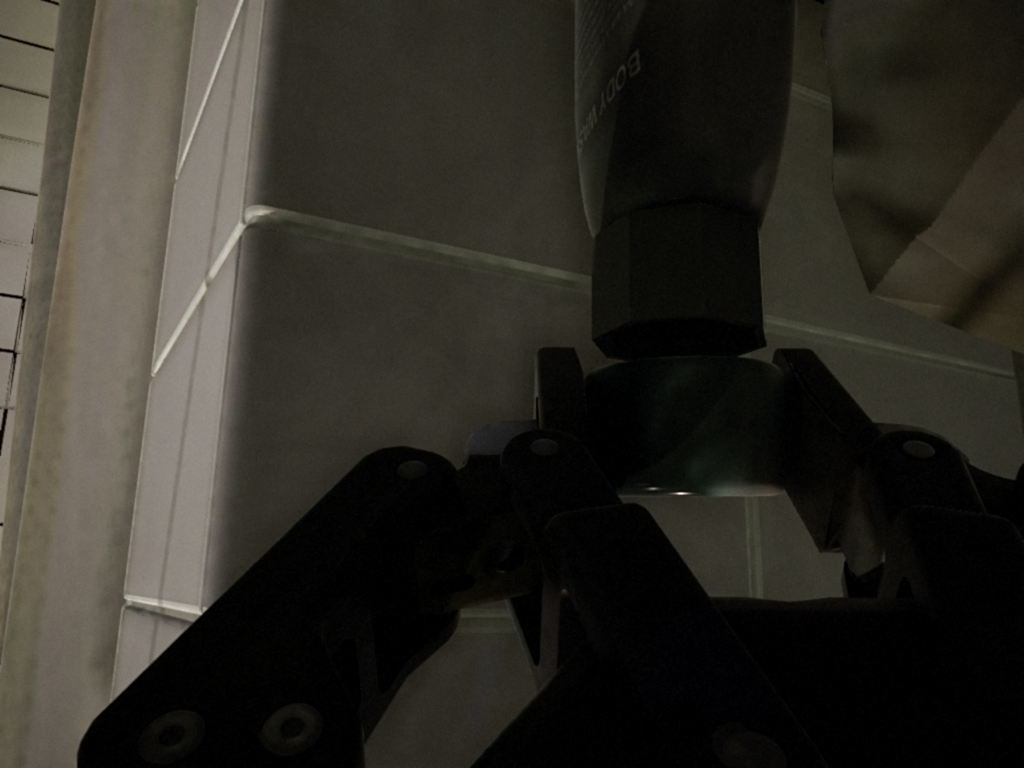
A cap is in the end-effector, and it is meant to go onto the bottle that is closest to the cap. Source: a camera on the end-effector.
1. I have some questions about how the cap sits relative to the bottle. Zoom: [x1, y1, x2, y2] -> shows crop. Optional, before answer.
[540, 250, 840, 550]
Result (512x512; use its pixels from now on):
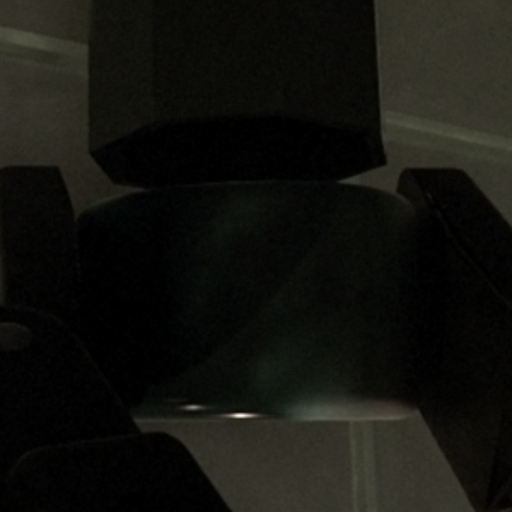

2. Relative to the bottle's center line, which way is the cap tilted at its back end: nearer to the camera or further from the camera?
further

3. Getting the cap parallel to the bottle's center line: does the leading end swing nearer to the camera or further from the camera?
further

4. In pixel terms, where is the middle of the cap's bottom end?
[241, 202]

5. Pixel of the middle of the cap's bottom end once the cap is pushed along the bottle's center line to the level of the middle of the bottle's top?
[240, 174]

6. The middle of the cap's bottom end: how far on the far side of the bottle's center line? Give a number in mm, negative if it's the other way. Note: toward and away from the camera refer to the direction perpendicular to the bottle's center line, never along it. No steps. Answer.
+5.5

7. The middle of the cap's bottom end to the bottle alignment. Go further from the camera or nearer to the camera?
nearer

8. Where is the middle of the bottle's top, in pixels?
[240, 159]

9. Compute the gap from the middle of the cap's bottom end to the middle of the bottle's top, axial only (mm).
3.2 mm
